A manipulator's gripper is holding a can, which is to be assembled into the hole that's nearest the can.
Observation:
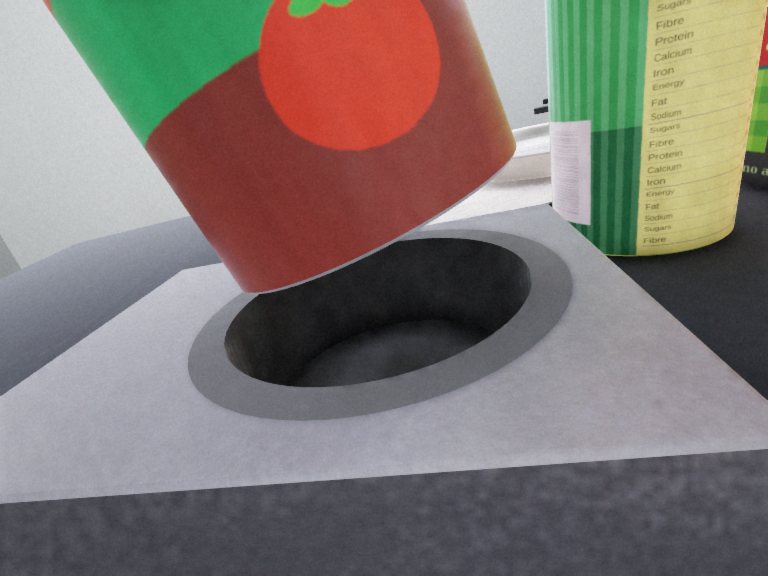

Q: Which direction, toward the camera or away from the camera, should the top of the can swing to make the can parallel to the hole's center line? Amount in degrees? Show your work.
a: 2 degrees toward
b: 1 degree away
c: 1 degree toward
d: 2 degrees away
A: If it were straight, the can would be seen about 78° from end-on
It's seen about 80° from end-on
Its top leans 80 - 78 = 2° away from the camera, so its lower end points toward the camera
Answer: a
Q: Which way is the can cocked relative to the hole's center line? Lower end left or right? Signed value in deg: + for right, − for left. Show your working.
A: Lower end at (372, 212)
30 mm back along its center line: (300, 73)
If it were straight, that would be at (336, 57)
The difference has a component of 38.4 px left
At about 5.26 px/mm, that's 38.4 / 5.26 = 7.3 mm
Its top leans asin(7.3 / 30) = 14° that way, so its lower end points right
Answer: 14
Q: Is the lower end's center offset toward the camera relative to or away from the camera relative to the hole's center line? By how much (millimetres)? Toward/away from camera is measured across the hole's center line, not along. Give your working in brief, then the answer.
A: Lower end at (372, 212), hole at (374, 290)
Gap along the axis ≈ 16.6 mm
Pushed straight in, it lands at (388, 281)
Its miss has a component of 6.0 px away from the camera
Scale that way ≈ 1.69 px/mm
Offset = 6.0 / 1.69 = 3.6 mm
Answer: Away, 3.6 mm
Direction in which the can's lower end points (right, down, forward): [0.45, 0.83, 0.34]
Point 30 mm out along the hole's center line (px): (339, 154)
